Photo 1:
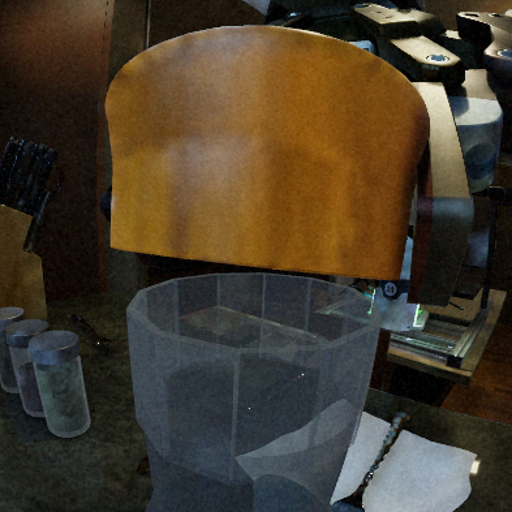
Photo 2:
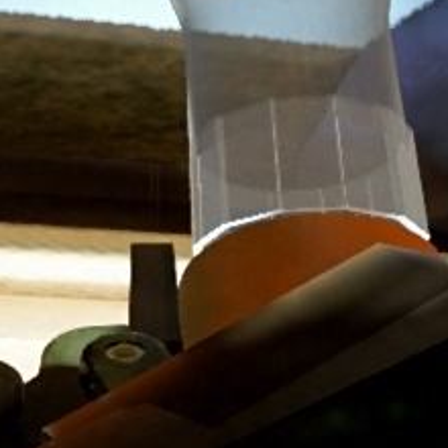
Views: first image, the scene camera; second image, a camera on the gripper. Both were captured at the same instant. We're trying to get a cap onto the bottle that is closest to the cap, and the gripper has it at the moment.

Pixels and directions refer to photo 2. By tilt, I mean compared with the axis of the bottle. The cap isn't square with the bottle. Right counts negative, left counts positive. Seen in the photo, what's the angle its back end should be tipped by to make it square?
2.0°

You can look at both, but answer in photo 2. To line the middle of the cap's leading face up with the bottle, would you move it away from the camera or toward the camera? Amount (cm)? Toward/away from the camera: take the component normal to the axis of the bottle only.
0.0 cm

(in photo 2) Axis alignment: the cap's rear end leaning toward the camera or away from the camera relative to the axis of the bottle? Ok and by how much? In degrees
9.9 deg toward

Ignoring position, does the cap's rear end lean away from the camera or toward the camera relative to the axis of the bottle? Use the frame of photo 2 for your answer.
toward
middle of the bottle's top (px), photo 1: (255, 298)
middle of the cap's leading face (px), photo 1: (254, 264)
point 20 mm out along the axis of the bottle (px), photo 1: (257, 172)
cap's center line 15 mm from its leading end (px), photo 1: (263, 172)
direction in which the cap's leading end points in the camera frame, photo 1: [-0.10, 0.99, 0.02]
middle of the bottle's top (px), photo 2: (308, 252)
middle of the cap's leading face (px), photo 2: (308, 283)
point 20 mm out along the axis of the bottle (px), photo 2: (318, 366)
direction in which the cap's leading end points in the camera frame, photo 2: [0.00, -0.78, 0.63]
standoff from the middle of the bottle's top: 0.6 cm
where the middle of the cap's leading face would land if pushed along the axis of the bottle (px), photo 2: (306, 252)
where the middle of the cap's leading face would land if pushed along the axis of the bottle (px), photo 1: (253, 298)

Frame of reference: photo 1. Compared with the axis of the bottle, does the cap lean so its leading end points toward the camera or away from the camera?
toward

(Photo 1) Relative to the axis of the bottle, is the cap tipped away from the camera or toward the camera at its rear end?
away
